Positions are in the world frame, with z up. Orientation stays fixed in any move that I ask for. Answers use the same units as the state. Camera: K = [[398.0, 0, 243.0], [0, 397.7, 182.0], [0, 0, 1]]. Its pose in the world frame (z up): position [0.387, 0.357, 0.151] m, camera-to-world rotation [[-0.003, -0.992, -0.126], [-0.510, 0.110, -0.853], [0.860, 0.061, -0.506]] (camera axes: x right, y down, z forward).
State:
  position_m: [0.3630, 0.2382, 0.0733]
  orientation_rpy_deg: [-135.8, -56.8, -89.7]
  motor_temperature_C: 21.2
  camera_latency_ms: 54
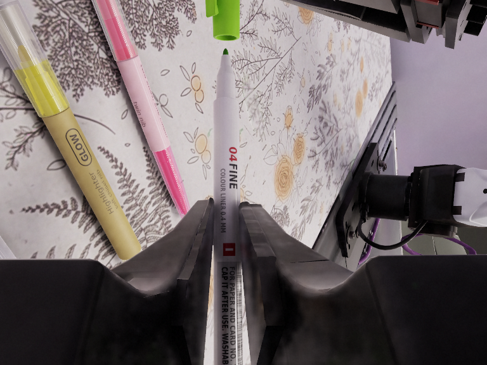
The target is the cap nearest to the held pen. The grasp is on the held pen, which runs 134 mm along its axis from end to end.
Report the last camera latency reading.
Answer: 54 ms
